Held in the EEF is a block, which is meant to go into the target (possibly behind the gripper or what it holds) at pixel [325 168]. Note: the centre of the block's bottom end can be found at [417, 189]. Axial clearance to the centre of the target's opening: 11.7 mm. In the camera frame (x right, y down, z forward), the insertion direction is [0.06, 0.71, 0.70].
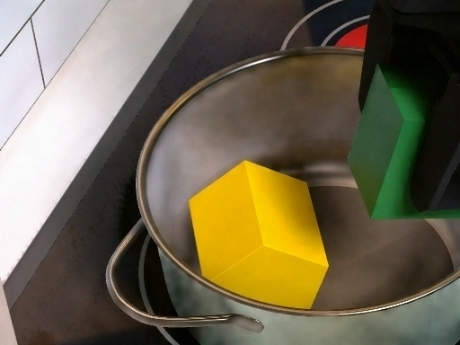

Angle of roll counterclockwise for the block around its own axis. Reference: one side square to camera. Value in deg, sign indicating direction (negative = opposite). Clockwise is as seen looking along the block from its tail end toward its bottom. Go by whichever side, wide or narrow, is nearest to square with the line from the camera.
+30

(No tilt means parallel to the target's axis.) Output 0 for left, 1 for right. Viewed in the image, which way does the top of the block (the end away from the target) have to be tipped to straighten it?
0

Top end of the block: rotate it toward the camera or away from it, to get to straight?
Toward

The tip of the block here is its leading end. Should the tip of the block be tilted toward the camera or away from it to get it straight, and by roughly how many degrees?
Away from the camera, 6°

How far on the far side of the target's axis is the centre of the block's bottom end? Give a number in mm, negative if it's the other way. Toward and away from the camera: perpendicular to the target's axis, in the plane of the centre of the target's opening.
-20.4
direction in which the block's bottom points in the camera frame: [-0.19, 0.75, 0.63]
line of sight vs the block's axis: 52 degrees
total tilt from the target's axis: 15 degrees
